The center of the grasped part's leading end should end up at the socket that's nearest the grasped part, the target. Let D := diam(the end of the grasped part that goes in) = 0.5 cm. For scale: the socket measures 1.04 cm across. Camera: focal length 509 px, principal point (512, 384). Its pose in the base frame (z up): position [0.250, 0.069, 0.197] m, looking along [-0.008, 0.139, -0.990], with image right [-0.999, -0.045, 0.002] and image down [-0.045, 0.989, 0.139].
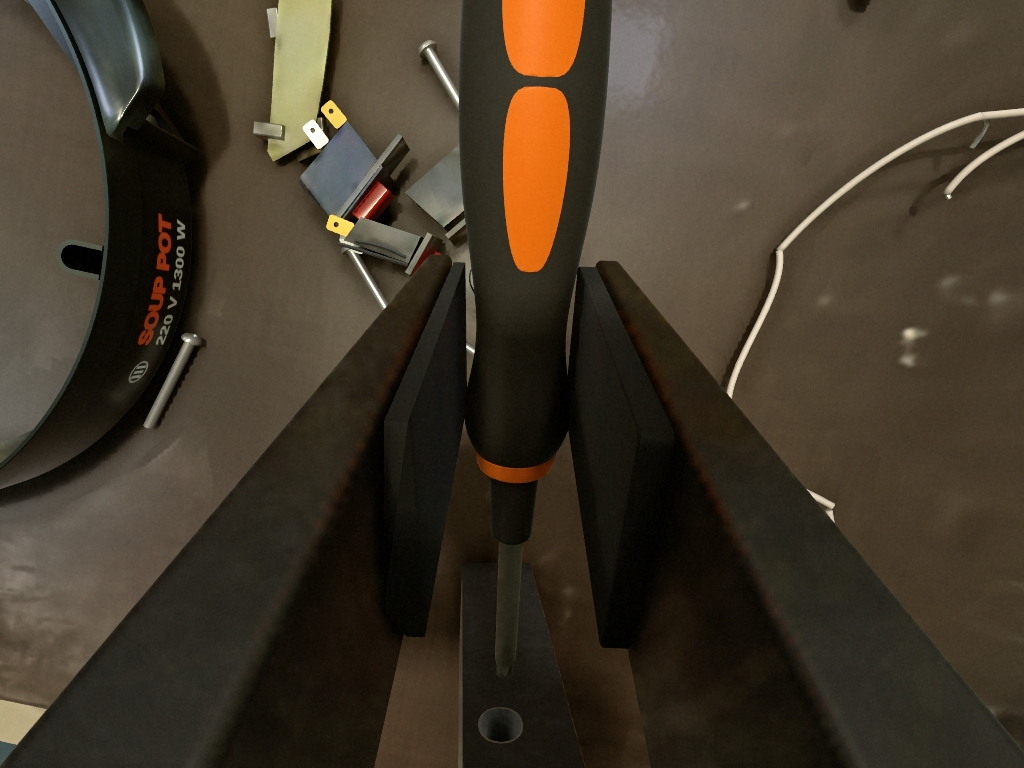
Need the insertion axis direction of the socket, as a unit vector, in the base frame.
[0.00, 1.00, 0.00]
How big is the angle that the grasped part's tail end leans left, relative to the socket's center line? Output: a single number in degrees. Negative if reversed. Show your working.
Leading end at (504, 680)
50 mm back along its center line: (512, 517)
If it were straight, that would be at (513, 483)
The difference has a component of 0.1 px left
At about 4.61 px/mm, that's 0.1 / 4.61 = 0.0 mm
Its tail end leans asin(0.0 / 50) = 0° that way
Final answer: 0
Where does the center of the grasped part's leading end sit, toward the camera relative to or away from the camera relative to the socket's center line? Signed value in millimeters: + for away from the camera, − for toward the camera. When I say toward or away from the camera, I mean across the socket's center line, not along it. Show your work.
Leading end at (504, 680), socket at (500, 724)
Gap along the axis ≈ 12.3 mm
Pushed straight in, it lands at (502, 724)
Its miss has a component of 0.5 px toward the camera
Scale that way ≈ 3.24 px/mm
Offset = 0.5 / 3.24 = 0.2 mm
Final answer: -0.2
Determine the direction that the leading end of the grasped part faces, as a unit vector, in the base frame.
[-0.01, 0.96, -0.29]
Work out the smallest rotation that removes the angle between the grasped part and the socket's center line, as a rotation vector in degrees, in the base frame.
[17, 0, 0]
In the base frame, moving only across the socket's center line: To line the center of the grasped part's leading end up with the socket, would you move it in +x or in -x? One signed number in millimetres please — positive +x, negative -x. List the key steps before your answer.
Move right ≈ -0.4 mm, along [-1.00, 0.00, 0.02]
Move away from the camera ≈ 0.1 mm, along [-0.02, 0.00, -1.00]
x: -0.4 × -1.0 + 0.1 × -0.02 = 0.4 mm
Final answer: 0.4
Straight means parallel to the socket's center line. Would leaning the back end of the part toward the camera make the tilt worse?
Yes
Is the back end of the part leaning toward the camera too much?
Yes
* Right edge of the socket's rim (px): (521, 725)
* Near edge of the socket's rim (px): (499, 742)
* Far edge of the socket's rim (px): (501, 708)
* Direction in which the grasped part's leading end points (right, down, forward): [-0.04, 0.91, 0.42]
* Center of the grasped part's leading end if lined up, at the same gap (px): (502, 679)
